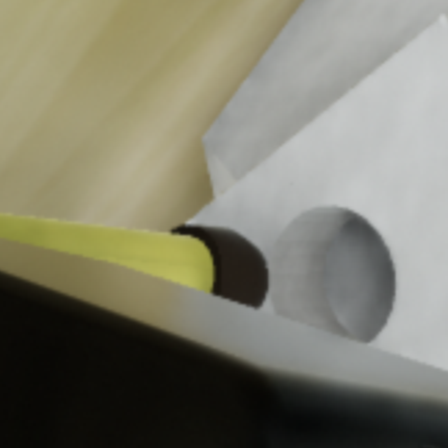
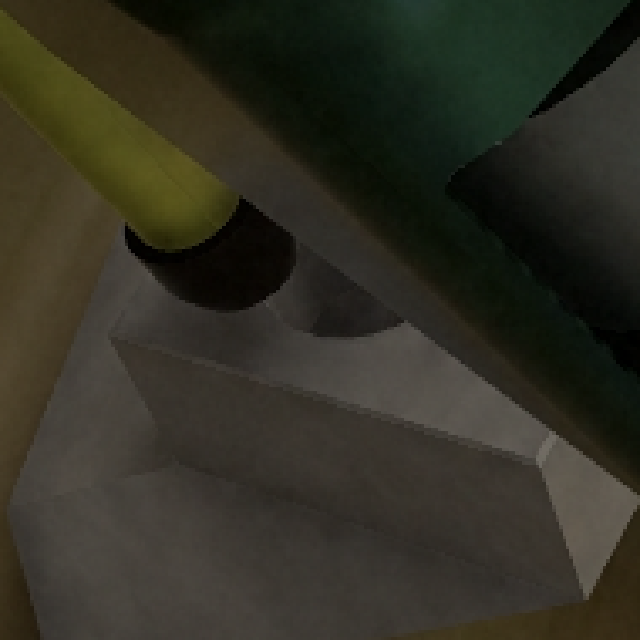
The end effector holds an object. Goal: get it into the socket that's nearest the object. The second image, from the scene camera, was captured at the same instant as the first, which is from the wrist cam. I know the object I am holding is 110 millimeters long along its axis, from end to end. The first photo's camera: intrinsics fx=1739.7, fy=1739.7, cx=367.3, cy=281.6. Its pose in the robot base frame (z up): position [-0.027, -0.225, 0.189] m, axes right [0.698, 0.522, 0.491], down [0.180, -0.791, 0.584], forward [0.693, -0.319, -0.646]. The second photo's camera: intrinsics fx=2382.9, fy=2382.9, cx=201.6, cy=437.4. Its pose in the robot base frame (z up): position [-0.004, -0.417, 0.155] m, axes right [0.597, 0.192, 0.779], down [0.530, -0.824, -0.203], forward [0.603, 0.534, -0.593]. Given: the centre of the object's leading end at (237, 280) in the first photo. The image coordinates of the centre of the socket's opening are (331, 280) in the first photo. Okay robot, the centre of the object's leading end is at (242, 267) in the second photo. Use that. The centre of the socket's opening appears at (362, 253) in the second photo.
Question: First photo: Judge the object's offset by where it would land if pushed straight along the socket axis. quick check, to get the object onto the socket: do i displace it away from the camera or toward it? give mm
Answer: toward the camera, 9.7 mm
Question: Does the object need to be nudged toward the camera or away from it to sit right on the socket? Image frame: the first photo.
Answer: Toward it
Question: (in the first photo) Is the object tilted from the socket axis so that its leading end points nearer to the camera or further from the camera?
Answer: nearer
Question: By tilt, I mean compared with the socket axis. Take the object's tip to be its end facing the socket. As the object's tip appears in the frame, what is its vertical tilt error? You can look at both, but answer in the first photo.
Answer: Tip tilted down
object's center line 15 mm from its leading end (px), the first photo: (151, 266)
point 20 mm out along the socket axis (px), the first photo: (239, 284)
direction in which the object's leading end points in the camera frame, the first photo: [0.60, 0.10, 0.79]
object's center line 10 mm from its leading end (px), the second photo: (185, 190)
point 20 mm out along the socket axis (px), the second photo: (297, 92)
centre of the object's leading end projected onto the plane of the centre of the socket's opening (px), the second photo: (262, 310)
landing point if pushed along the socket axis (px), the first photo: (264, 279)
